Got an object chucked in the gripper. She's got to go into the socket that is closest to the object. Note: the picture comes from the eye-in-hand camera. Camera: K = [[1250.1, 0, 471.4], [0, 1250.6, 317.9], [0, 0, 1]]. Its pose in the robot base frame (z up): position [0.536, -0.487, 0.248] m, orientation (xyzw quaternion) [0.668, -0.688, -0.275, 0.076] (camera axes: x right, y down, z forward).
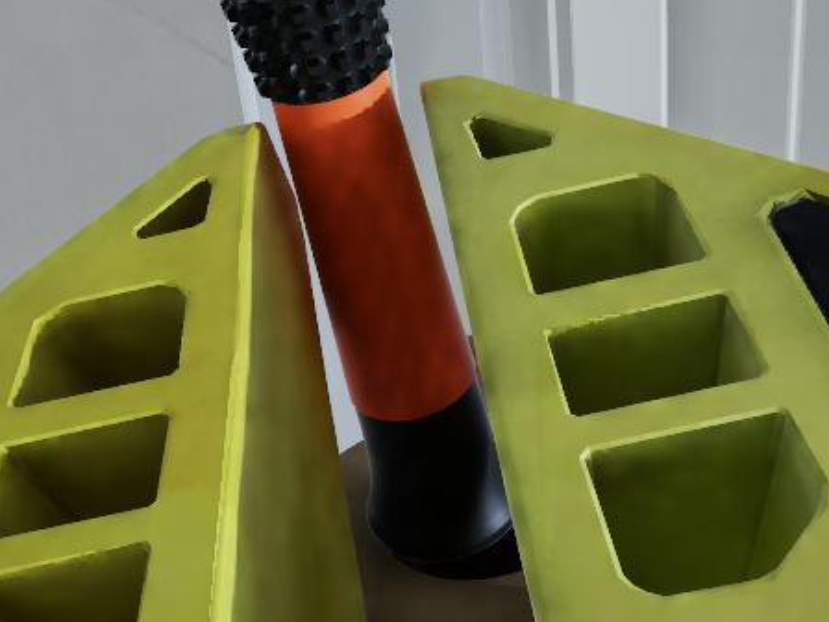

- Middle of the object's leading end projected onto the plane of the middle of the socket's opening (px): (450, 517)

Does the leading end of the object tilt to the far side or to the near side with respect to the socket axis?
Far side

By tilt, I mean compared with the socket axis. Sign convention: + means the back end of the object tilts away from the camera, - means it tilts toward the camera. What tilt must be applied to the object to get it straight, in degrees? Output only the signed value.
+6

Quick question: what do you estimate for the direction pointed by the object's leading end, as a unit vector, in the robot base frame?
[-0.99, -0.06, -0.14]
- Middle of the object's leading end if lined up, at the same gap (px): (476, 504)
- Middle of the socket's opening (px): (477, 515)

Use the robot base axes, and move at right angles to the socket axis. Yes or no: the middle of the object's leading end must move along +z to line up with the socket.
No

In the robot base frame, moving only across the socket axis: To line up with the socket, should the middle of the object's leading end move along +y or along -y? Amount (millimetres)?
-y, 3 mm

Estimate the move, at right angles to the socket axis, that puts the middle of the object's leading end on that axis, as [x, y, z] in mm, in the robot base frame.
[0.0, -2.7, -0.8]
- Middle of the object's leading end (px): (448, 507)

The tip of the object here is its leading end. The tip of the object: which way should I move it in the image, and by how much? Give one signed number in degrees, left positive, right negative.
6°

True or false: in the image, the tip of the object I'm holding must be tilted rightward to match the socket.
False

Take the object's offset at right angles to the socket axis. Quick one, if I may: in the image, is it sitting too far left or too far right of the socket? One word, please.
left
